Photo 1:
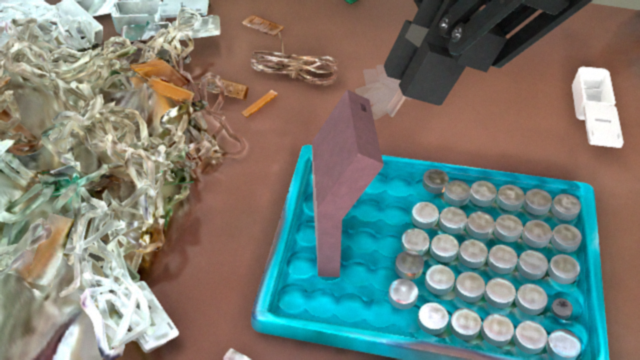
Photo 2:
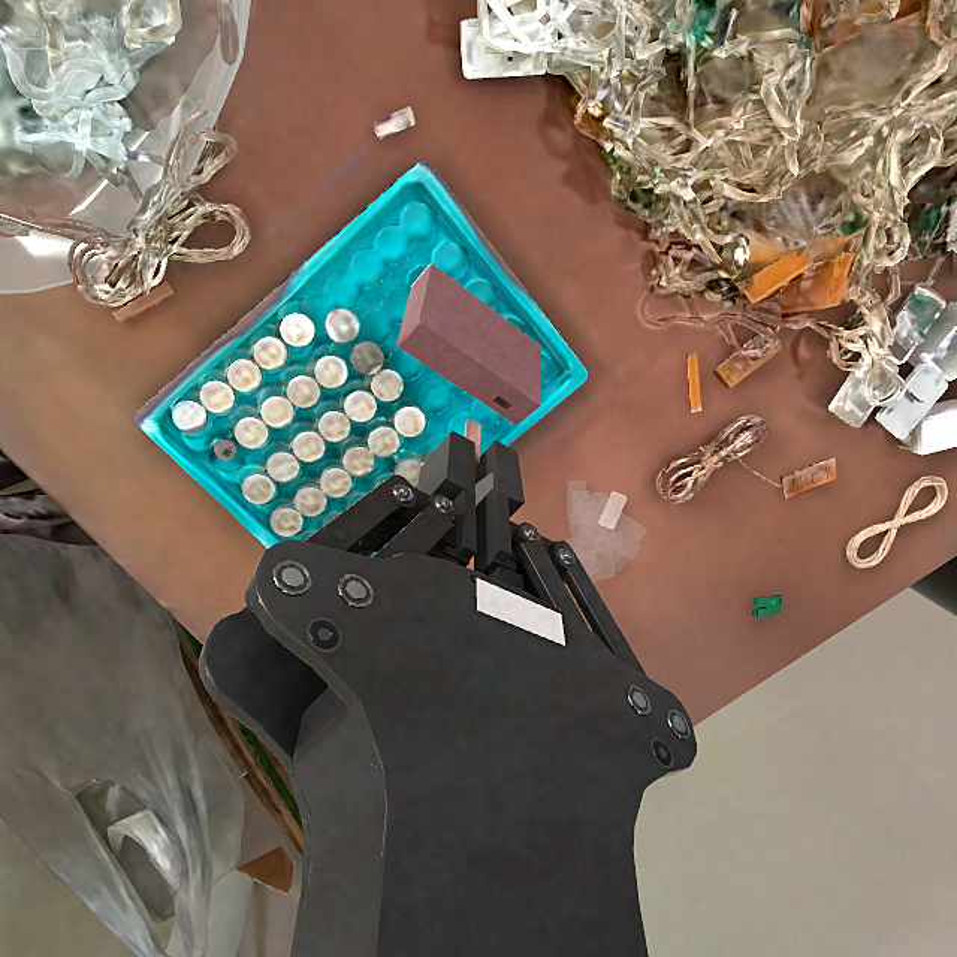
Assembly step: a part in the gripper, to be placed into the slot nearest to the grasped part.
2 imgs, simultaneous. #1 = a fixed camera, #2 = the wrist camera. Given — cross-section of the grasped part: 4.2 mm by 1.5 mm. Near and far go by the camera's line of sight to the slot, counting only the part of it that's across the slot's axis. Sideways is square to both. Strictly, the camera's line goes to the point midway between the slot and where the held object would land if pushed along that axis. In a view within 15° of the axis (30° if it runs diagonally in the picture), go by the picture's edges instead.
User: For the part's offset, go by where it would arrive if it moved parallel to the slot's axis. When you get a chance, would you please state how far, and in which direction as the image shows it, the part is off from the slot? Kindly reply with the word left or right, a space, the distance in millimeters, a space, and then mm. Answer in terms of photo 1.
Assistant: right 9 mm
